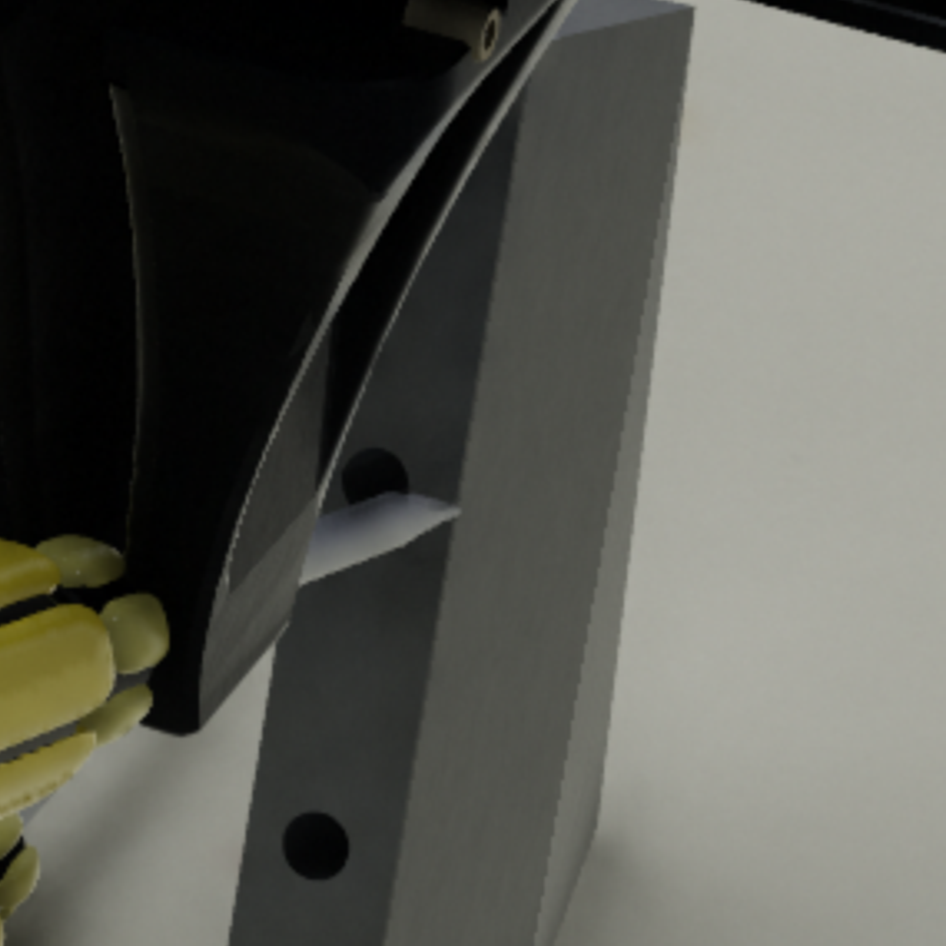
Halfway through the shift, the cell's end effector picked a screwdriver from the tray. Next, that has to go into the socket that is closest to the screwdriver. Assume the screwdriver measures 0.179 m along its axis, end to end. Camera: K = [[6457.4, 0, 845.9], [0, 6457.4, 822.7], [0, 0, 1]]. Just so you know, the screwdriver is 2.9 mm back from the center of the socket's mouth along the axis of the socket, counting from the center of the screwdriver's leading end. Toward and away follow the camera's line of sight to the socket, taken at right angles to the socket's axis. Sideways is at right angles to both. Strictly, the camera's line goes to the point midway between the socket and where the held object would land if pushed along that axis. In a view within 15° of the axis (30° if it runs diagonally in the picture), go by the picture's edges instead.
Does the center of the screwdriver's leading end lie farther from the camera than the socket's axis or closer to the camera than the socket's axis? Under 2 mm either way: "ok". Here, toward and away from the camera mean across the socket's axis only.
Closer
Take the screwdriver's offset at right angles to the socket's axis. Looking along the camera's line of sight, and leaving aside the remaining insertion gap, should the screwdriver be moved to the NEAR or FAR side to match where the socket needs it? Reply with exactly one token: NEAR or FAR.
FAR
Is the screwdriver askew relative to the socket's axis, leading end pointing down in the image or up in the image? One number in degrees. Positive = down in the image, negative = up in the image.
1
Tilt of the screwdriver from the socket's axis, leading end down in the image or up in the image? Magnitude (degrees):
Down, 1°
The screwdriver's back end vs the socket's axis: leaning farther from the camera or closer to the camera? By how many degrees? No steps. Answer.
Closer, 1°
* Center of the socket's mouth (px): (375, 482)
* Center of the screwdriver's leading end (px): (434, 504)
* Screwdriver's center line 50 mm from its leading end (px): (250, 572)
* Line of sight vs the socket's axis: 21°
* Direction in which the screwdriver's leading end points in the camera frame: [0.25, -0.16, 0.95]
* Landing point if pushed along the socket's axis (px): (444, 499)
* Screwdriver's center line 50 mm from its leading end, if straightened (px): (246, 584)
